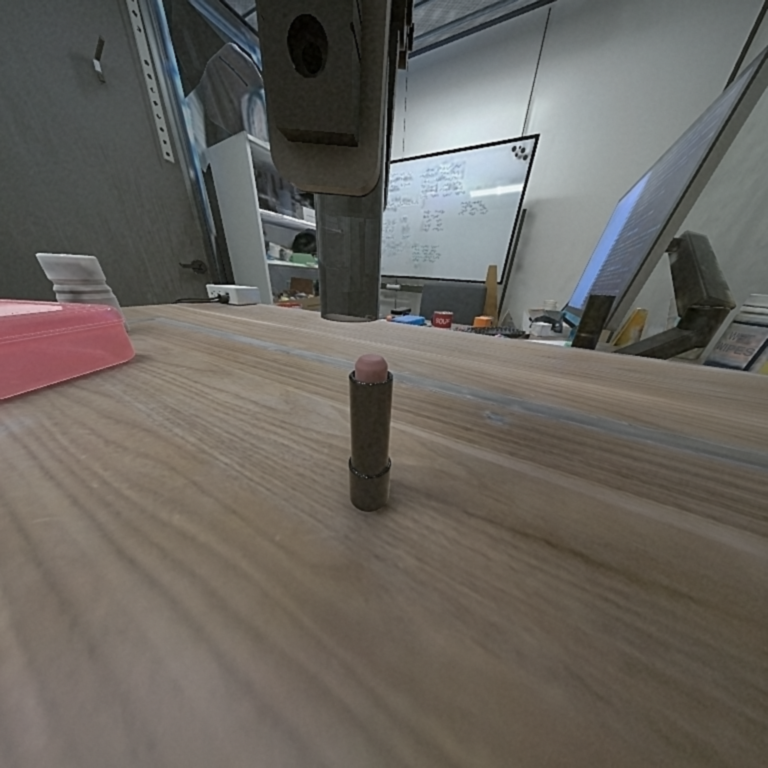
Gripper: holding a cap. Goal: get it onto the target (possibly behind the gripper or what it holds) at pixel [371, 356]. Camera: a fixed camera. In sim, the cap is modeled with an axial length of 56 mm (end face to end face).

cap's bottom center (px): (350, 317)
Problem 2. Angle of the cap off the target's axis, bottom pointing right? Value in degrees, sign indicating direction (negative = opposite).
-0.8
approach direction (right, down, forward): [-0.04, 0.90, 0.43]
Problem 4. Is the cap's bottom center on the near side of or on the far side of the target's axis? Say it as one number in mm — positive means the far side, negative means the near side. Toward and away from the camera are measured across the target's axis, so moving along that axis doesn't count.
1.2
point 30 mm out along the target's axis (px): (373, 258)
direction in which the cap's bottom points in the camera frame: [-0.05, 0.91, 0.42]
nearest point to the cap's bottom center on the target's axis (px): (372, 318)
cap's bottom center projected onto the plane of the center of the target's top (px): (351, 355)
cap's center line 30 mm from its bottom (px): (349, 202)
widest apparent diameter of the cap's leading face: 58 px
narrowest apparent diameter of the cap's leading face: 10 px
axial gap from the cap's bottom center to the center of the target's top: 13.0 mm
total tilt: 0.9°
